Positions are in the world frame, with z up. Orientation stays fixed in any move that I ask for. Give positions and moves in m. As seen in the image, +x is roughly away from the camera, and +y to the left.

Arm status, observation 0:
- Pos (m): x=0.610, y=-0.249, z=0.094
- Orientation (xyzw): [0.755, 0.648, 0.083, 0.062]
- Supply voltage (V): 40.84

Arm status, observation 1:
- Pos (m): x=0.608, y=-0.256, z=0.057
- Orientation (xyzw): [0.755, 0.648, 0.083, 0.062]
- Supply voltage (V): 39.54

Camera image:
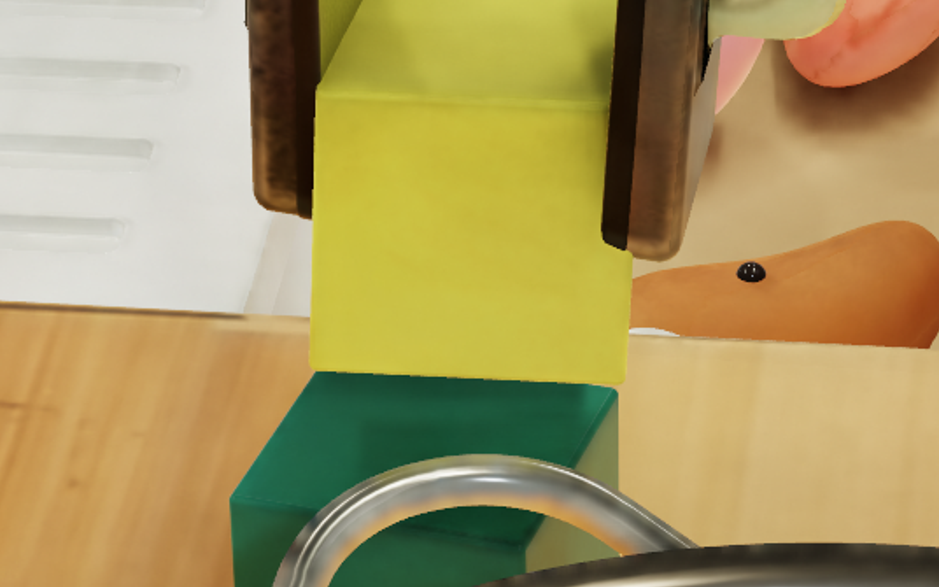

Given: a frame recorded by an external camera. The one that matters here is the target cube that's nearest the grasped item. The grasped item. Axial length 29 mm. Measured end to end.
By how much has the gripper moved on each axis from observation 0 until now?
x=-0.002, y=-0.007, z=-0.037
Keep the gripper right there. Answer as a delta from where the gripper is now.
x=0.000, y=0.000, z=0.000
